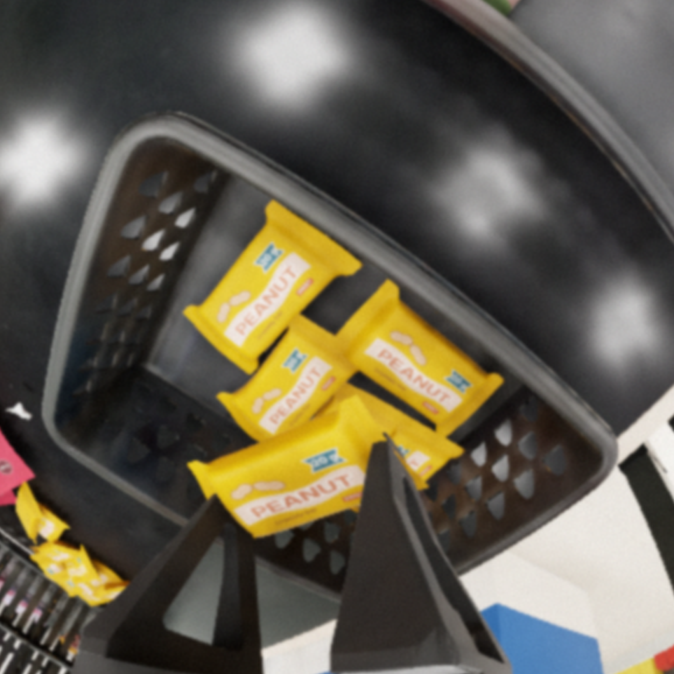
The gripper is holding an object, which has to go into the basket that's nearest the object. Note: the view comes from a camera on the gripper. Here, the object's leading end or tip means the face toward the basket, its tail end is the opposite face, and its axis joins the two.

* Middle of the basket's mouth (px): [295, 460]
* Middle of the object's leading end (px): [299, 467]
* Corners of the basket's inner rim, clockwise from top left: [140, 123], [613, 462], [374, 611], [49, 433]
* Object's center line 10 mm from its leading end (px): [294, 488]
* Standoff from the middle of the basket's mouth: 3.2 mm
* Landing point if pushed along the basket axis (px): [301, 461]
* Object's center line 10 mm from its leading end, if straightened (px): [293, 488]
